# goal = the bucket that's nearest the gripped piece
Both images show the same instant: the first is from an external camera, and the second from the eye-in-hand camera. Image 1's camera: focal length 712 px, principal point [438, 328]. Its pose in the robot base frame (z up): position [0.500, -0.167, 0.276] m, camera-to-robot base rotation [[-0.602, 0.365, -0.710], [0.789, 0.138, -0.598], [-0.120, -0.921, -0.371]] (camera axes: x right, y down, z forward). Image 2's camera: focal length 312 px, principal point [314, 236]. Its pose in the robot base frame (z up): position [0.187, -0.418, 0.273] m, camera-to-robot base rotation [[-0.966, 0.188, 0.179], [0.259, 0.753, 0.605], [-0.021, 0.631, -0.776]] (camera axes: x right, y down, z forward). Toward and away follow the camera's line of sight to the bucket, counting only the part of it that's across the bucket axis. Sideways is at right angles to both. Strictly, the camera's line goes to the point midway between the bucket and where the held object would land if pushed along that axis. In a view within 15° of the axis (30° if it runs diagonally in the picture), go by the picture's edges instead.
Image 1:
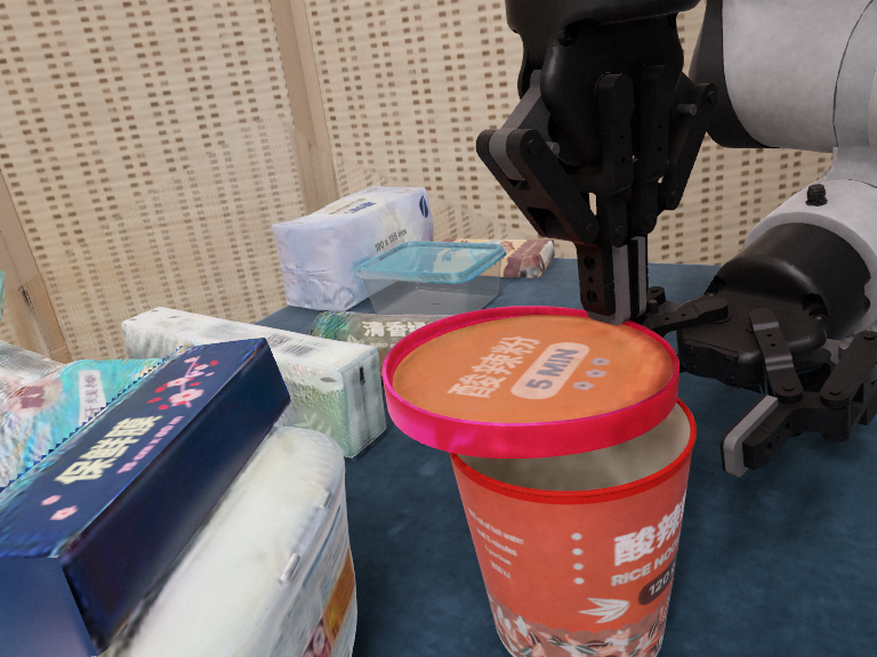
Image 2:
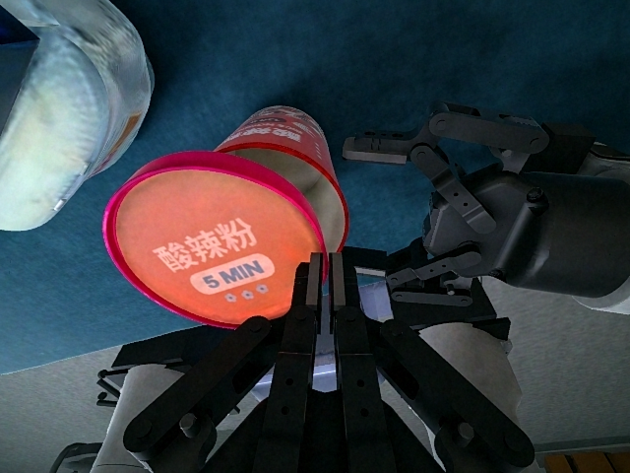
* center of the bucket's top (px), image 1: [565, 420]
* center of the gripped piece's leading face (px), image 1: [527, 386]
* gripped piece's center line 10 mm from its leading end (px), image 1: [525, 365]
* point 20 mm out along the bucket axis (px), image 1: [562, 380]
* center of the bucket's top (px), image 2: [264, 227]
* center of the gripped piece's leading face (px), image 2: [225, 249]
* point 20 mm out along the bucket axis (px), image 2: [259, 247]
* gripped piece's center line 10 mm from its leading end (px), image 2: [221, 260]
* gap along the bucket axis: 24 mm
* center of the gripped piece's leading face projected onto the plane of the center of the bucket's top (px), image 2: [234, 224]
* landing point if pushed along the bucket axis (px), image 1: [531, 435]

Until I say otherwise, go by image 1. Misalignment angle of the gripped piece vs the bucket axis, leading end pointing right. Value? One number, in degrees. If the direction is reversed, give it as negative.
0.7

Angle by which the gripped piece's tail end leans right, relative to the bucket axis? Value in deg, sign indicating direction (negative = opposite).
-0.7

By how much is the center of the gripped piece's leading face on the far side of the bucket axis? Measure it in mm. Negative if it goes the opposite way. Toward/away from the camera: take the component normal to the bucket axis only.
-12

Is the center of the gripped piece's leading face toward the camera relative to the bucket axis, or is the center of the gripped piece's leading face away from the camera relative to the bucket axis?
toward

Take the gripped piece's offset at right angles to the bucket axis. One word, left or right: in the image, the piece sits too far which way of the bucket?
left

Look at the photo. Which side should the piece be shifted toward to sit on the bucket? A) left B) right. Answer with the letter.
B
